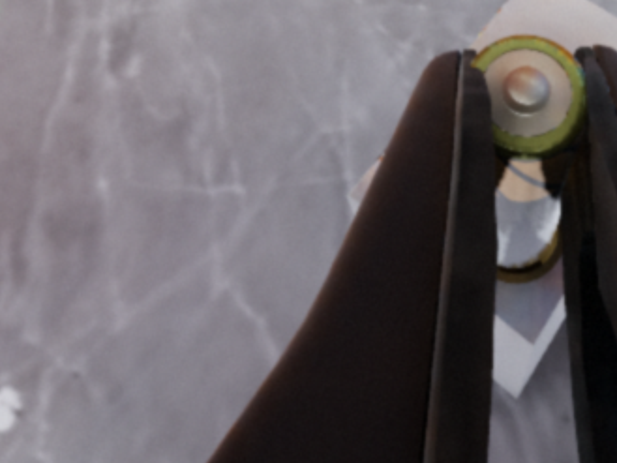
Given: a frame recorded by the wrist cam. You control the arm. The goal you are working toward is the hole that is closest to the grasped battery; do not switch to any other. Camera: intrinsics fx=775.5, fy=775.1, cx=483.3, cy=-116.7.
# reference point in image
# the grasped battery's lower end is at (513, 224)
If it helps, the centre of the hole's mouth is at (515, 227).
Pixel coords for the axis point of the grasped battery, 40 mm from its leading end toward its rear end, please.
(524, 105)
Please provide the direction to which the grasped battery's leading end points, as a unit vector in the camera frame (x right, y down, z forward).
[0.01, 0.60, 0.80]
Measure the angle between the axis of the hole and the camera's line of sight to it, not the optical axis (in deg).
16°
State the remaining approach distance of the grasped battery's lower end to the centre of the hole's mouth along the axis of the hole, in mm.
2 mm
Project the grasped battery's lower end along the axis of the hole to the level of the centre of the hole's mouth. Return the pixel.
(512, 229)
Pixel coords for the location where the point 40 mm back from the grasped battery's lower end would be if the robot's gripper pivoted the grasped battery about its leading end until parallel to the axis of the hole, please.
(529, 85)
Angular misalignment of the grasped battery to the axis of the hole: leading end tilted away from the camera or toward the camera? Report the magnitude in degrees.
Away, 3°
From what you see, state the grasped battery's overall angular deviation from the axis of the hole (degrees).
3°
